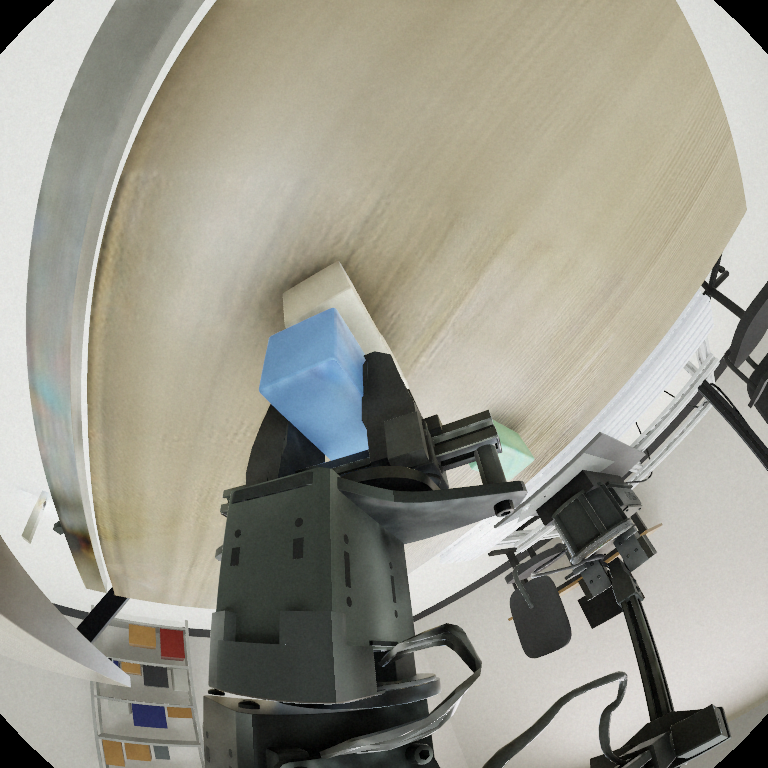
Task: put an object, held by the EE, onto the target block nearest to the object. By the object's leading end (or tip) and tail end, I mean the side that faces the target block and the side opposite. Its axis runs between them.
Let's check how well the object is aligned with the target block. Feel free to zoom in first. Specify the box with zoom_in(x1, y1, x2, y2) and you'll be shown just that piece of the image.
zoom_in(160, 200, 440, 480)
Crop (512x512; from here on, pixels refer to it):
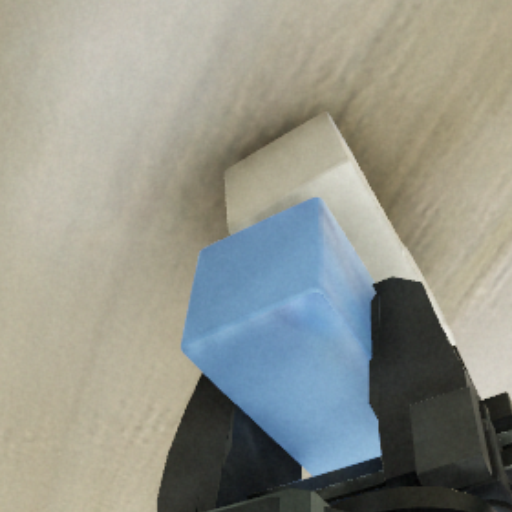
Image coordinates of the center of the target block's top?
(355, 294)
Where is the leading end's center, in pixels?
(327, 317)
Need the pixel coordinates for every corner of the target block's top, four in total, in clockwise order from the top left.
(225, 231), (351, 158), (458, 345), (359, 397)
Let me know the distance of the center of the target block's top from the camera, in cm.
14.6 cm
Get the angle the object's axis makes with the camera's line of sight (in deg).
44°
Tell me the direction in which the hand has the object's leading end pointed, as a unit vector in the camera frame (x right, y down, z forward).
[-0.11, -0.72, 0.69]
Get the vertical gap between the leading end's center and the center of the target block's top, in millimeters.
4.4 mm
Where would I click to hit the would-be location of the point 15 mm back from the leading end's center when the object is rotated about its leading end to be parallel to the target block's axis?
(339, 362)
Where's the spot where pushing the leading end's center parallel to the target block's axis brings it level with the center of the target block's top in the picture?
(323, 305)
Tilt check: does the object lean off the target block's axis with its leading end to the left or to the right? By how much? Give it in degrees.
Right, 10°
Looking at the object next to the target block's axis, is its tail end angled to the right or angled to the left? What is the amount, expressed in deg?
Left, 10°
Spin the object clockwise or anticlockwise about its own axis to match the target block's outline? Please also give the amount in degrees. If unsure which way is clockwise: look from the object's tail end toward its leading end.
0°
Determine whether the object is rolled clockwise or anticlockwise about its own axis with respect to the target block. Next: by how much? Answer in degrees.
0°
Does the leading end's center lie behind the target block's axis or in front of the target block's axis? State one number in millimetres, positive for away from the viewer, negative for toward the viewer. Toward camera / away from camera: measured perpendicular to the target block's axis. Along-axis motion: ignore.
0.2
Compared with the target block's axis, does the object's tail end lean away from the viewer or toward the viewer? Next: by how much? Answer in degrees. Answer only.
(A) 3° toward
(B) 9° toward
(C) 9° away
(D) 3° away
D
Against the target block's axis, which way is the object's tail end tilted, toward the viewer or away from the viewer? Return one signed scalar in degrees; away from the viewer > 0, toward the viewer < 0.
3
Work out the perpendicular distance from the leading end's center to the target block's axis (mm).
7.7 mm
